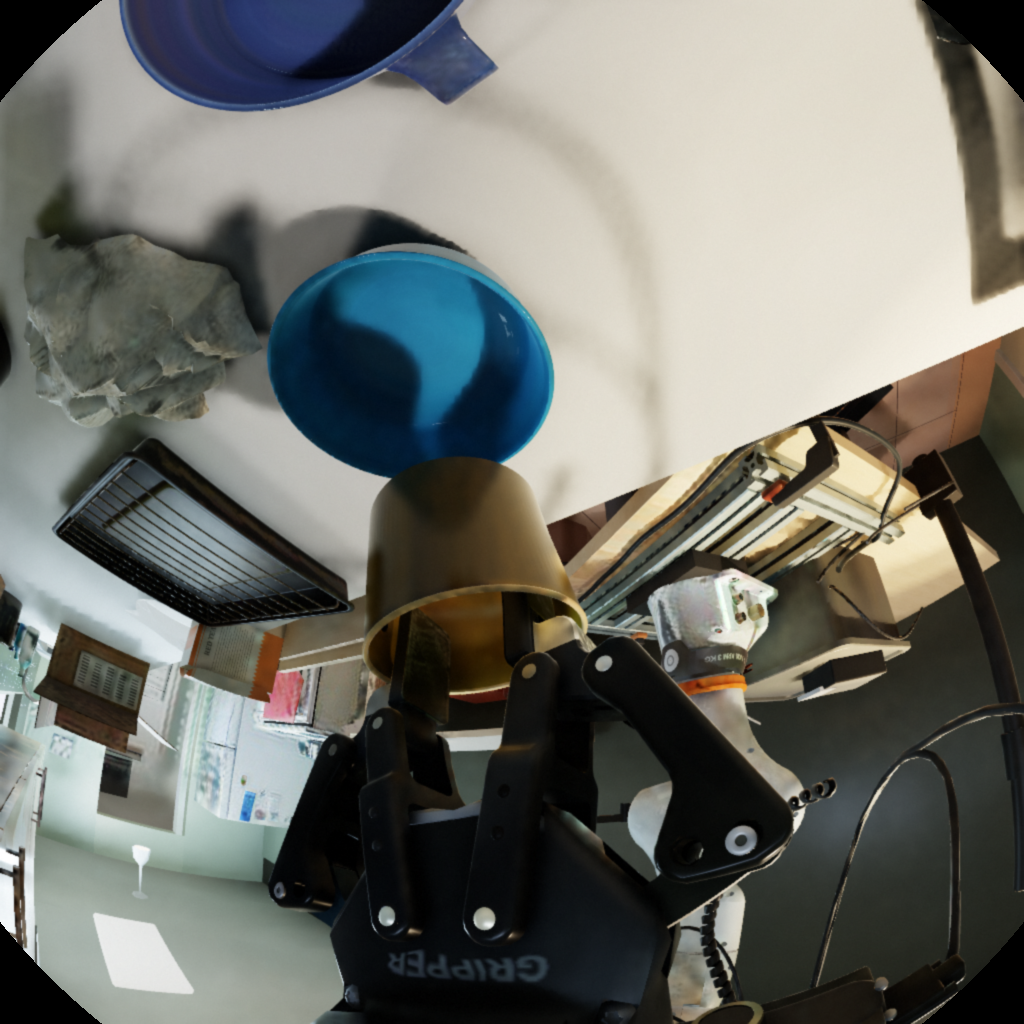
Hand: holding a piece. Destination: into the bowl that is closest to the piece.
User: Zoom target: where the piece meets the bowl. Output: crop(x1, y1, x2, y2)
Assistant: crop(180, 170, 770, 760)
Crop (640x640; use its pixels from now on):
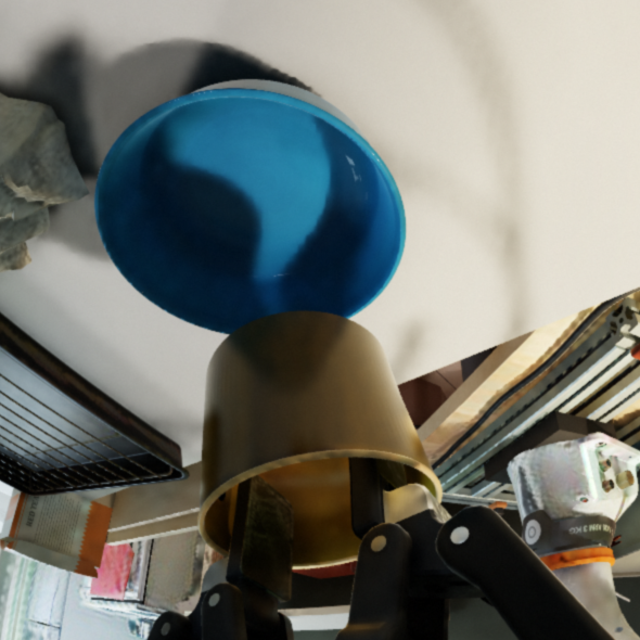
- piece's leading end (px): (298, 380)
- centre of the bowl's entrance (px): (243, 239)
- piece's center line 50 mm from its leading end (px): (318, 505)
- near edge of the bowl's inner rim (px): (263, 99)
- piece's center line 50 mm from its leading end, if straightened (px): (285, 517)

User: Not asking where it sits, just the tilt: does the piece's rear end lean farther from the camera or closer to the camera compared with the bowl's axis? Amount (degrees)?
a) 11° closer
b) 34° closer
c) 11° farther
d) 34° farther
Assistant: a

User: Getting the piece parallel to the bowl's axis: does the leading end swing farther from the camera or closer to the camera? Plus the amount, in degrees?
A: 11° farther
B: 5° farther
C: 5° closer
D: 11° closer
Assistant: D

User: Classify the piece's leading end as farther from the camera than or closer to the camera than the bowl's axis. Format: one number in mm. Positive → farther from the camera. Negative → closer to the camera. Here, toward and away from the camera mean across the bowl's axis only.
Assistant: 24

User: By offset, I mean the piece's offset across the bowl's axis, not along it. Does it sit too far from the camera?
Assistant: Yes.

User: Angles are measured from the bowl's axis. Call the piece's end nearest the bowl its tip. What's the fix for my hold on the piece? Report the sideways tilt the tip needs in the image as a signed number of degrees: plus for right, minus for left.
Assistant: 10°

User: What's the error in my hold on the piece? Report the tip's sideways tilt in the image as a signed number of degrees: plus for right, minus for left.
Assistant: -10°

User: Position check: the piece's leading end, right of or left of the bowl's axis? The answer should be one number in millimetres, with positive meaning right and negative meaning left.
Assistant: 28
